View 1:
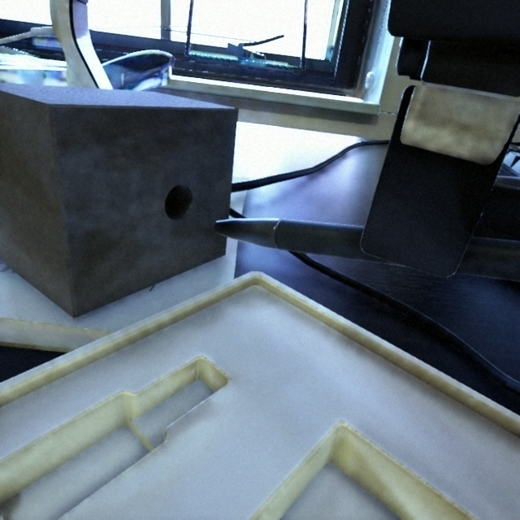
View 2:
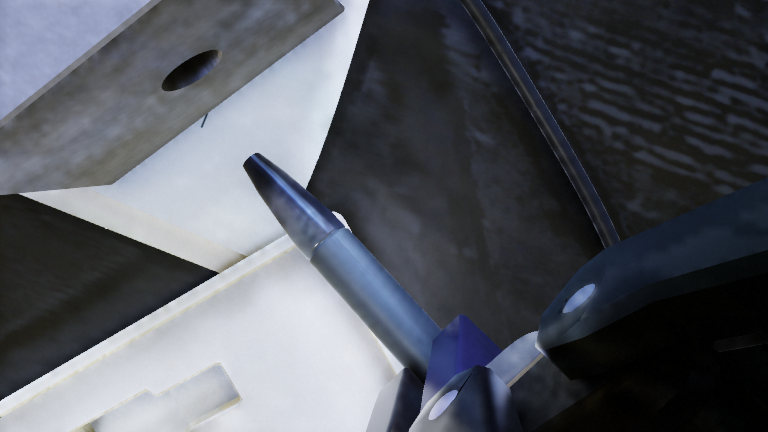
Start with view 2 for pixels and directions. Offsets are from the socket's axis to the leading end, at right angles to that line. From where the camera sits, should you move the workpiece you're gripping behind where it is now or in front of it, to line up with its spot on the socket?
In front
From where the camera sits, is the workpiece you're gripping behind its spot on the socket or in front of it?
Behind
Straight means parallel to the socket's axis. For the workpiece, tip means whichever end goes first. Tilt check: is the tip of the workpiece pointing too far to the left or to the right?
left
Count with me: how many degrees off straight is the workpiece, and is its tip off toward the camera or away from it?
12 degrees, away from the camera.
